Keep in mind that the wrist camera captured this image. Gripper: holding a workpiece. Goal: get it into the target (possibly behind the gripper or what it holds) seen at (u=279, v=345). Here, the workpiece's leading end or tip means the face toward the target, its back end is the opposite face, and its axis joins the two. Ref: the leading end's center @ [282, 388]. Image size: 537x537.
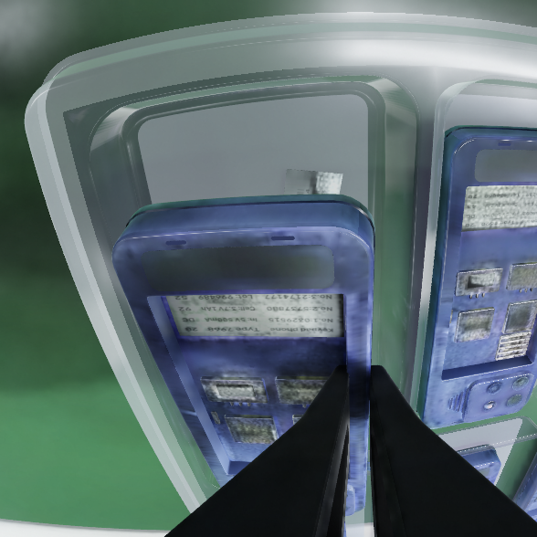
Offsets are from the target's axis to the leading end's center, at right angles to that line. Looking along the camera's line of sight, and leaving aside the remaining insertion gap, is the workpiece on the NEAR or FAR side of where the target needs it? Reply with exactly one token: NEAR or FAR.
FAR
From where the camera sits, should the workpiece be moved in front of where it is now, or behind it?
in front
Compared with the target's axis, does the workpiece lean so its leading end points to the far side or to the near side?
Near side
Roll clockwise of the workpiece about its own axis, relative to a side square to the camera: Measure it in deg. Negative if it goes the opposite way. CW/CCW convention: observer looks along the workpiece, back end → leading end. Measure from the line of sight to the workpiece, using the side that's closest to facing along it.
-12
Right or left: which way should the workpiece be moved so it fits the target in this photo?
right
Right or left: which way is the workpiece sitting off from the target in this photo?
left
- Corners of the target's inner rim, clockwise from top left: [76, 116], [422, 73], [394, 465], [211, 493]
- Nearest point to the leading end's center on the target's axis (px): [283, 375]
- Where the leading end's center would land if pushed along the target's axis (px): [279, 358]
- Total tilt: 14 deg
